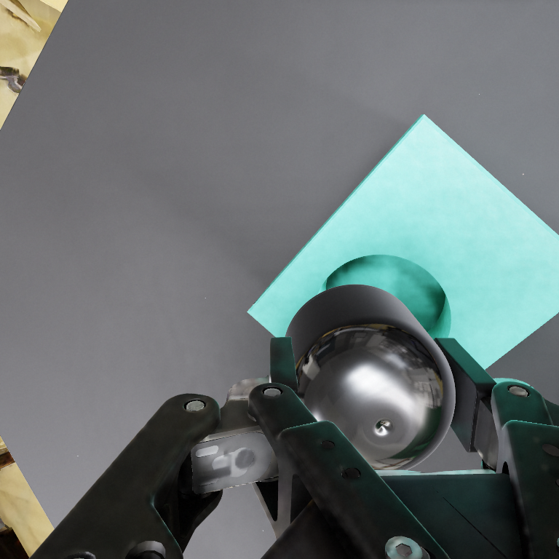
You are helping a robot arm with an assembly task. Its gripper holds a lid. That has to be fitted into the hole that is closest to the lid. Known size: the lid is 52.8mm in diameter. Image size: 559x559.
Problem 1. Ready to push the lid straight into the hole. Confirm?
No. Swing the lid's tail end 15.2° left and 5.1° away from the camera, pivoting on its leading end. Move the lid 8.4 mm right and 9.6 mm toward the camera. Then push it straight in.
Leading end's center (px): [351, 349]
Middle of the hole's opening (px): [380, 319]
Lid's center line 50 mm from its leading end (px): [381, 422]
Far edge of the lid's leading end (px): [341, 410]
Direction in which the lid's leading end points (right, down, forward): [-0.02, -0.27, 0.96]
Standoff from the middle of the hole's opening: 12.6 mm
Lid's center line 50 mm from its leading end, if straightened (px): [332, 427]
